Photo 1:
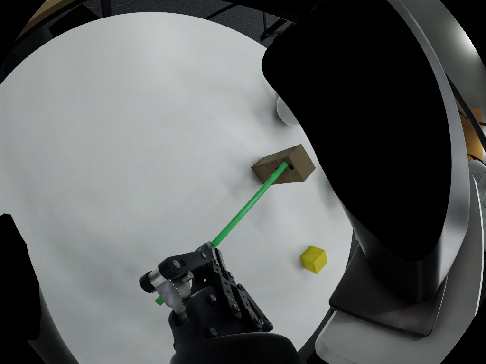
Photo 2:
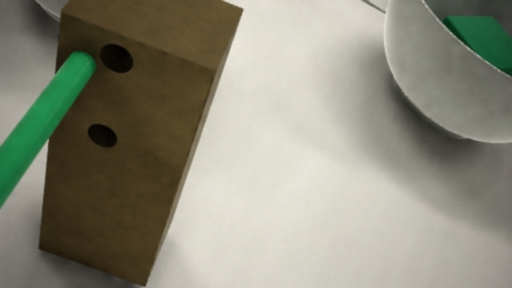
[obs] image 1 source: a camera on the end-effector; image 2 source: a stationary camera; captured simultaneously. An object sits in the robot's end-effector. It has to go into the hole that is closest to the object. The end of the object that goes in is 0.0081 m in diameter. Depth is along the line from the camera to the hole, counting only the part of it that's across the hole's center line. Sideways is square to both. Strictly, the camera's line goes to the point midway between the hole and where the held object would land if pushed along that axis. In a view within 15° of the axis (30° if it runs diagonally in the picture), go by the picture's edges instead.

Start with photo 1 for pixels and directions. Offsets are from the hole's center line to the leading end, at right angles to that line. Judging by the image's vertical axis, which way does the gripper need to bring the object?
Down
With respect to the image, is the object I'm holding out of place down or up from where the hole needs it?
up
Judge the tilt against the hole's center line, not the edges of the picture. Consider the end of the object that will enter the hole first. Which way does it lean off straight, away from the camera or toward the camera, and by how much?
Away from the camera, 4°
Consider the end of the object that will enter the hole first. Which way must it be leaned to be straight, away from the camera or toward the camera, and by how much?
Toward the camera, 4°
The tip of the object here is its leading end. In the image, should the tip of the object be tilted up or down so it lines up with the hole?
down
